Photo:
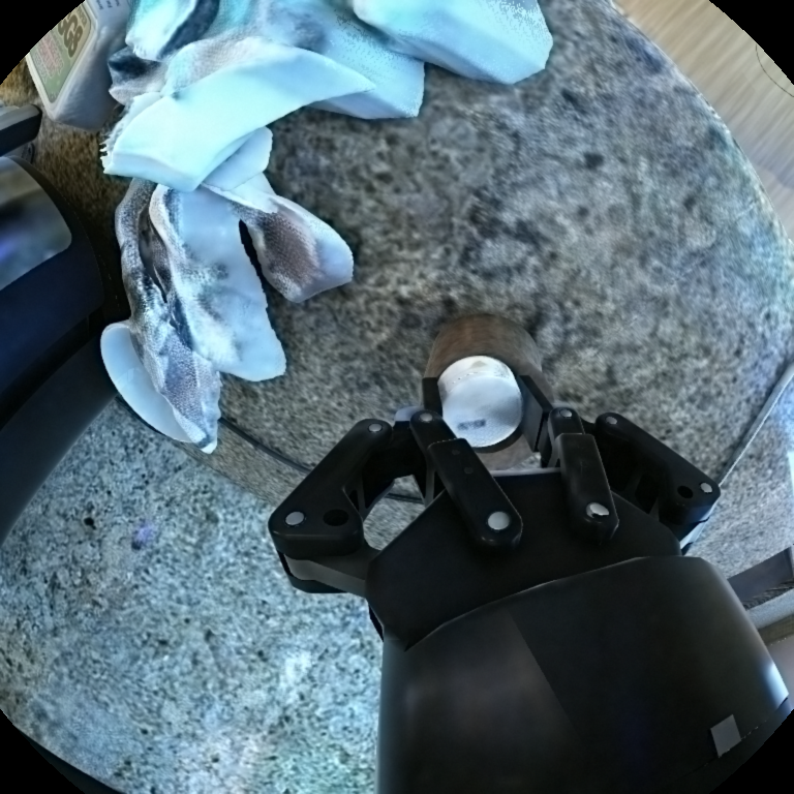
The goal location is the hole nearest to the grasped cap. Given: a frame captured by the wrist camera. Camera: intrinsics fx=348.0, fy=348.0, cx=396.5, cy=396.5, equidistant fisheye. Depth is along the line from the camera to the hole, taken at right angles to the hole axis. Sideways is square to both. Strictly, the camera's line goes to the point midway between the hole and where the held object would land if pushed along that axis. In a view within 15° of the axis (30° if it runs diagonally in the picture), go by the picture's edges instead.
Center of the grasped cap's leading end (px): (476, 392)
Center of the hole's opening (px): (489, 420)
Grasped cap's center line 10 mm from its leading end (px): (479, 403)
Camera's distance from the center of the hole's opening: 18.6 cm
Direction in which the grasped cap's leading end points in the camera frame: [0.03, -0.55, 0.84]
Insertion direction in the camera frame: [0.08, -0.46, 0.88]
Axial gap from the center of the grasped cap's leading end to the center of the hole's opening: 2.6 mm
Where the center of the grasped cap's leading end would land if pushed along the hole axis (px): (475, 390)

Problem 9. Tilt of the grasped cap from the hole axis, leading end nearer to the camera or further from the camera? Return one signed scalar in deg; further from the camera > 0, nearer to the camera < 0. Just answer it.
-6.2

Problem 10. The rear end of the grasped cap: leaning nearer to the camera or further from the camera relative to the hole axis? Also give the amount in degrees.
Further, 6.2 degrees

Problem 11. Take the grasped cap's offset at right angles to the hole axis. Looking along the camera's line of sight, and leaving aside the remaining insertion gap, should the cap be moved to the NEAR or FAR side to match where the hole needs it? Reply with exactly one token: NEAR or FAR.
FAR
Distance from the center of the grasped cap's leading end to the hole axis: 19.7 mm
